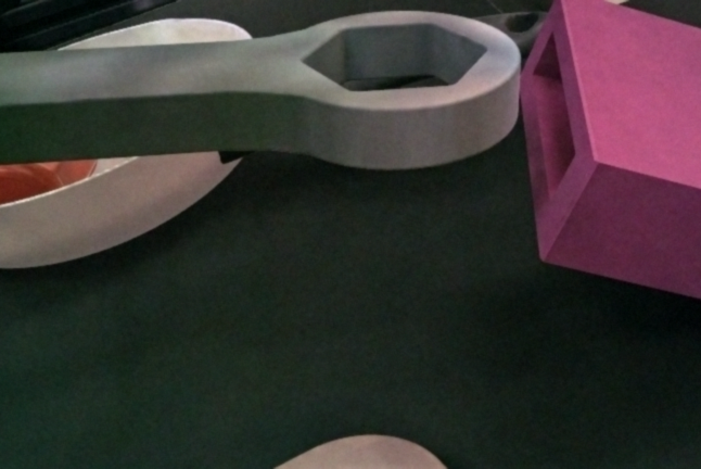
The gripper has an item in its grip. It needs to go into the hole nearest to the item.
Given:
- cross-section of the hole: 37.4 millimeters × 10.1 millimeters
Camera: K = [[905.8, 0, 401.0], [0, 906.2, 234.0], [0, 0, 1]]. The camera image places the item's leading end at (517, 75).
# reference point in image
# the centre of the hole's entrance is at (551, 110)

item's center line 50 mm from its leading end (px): (184, 94)
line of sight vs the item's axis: 79°
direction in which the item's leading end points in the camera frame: [1.00, -0.07, 0.06]
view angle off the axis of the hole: 73°
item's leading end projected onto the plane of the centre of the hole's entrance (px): (588, 95)

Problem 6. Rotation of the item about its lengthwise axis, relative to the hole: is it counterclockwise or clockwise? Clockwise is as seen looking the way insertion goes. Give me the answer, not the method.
counterclockwise

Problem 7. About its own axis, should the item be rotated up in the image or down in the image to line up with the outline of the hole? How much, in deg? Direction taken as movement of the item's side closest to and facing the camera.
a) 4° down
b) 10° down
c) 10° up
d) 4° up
b

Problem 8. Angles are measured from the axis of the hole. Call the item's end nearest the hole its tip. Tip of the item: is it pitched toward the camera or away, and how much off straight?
Toward, 2°

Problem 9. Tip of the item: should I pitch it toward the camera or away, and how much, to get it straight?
Away, 2°

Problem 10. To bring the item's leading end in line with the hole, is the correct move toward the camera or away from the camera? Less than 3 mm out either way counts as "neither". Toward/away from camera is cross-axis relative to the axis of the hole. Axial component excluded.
away

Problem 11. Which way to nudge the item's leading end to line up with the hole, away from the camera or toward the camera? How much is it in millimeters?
away, 16 mm

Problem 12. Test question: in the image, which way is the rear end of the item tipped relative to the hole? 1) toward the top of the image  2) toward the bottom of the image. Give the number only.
2

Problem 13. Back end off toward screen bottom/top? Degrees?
Toward screen bottom, 18°
